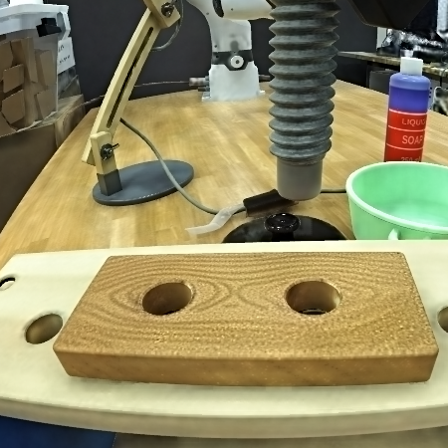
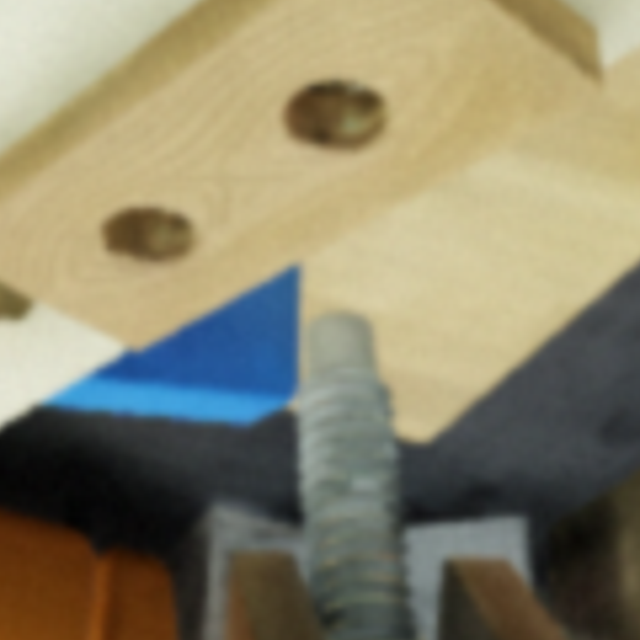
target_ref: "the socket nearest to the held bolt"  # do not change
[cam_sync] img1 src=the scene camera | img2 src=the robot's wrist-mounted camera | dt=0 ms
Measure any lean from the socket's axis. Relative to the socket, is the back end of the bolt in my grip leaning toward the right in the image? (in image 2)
Yes
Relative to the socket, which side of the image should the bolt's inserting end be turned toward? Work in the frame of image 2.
Right
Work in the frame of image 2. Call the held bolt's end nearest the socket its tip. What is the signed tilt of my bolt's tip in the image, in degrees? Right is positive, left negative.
-5°
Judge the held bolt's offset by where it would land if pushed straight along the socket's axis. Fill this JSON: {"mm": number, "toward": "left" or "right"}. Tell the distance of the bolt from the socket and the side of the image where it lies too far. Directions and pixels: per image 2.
{"mm": 0.7, "toward": "right"}
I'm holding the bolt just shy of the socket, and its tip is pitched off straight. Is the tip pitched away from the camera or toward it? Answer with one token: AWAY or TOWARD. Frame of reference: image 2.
TOWARD
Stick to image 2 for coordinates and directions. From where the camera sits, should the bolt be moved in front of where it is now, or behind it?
in front
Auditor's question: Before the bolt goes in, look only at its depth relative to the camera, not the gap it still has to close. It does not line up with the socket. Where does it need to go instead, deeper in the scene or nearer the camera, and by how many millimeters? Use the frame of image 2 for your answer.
Nearer the camera, 4.9 mm
